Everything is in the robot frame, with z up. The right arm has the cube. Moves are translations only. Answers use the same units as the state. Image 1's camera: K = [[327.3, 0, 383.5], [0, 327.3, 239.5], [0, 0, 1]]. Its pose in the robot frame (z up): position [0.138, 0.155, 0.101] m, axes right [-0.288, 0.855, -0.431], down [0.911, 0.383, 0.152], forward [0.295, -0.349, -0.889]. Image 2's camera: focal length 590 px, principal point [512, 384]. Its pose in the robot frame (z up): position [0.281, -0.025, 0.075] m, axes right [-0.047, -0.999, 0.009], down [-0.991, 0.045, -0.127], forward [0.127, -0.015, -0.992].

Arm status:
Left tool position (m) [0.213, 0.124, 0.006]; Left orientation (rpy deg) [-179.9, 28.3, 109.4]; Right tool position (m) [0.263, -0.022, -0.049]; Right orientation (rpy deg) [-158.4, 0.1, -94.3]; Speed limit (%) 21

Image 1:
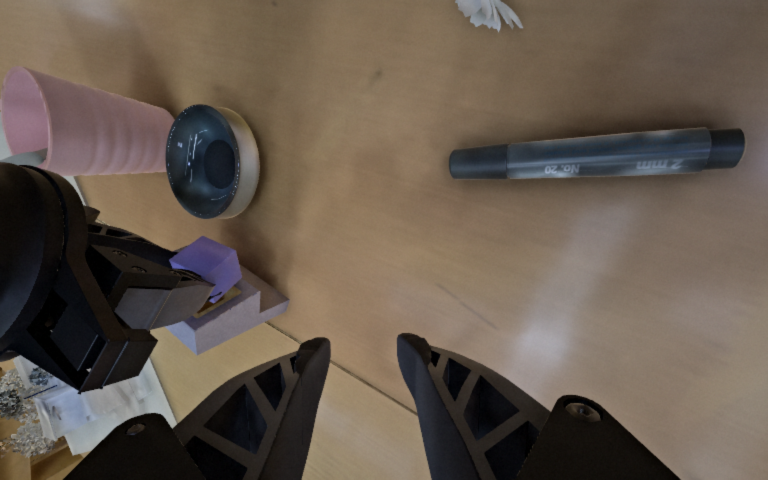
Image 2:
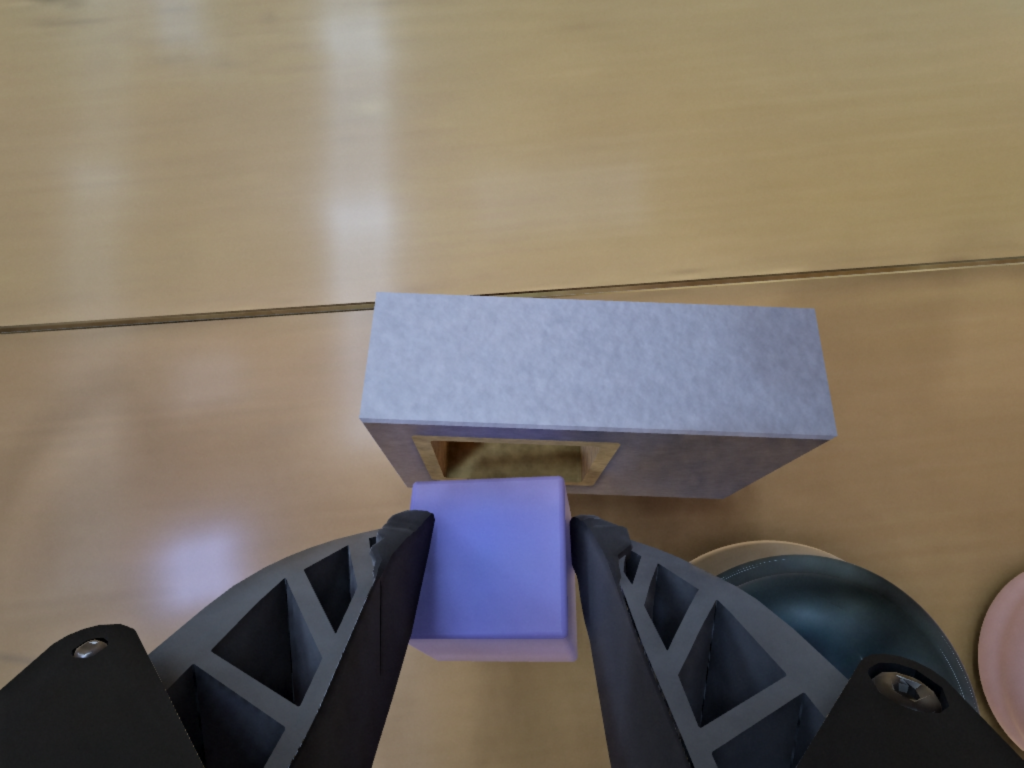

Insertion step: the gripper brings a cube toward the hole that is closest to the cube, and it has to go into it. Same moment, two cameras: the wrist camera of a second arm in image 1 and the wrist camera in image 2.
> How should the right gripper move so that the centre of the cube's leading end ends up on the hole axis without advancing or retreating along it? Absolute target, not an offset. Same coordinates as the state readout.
[0.264, -0.025, -0.044]
